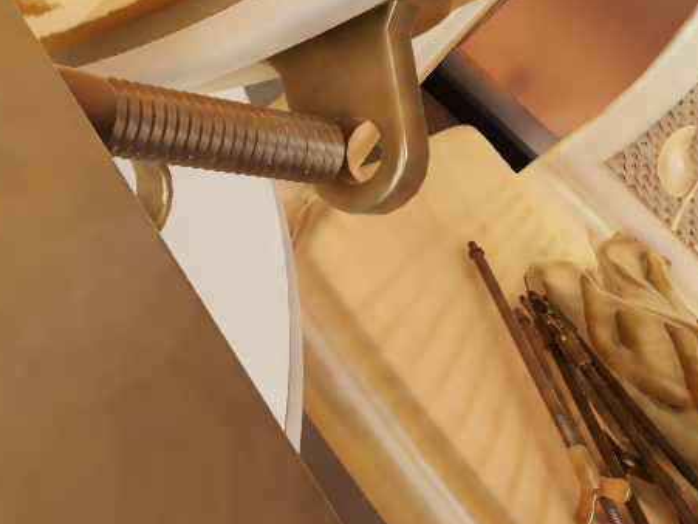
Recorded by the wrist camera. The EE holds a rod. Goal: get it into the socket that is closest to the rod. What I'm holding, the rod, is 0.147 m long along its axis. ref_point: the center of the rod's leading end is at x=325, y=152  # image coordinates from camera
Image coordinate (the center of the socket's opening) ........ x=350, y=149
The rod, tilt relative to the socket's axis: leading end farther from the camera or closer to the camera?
Closer
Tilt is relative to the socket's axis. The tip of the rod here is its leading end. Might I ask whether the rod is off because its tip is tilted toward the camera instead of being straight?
Yes
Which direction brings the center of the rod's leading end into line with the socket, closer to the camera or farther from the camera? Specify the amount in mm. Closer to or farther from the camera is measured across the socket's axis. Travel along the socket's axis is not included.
0.3 mm closer
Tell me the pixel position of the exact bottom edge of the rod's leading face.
x=320, y=185
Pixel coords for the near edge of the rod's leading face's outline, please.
x=350, y=156
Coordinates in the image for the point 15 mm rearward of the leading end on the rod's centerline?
x=201, y=131
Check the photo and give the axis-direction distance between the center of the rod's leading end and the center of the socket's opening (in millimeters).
3.4
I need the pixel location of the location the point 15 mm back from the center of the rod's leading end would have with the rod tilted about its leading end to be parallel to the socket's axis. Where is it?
x=214, y=135
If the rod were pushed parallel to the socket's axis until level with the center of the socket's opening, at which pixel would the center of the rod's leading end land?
x=346, y=155
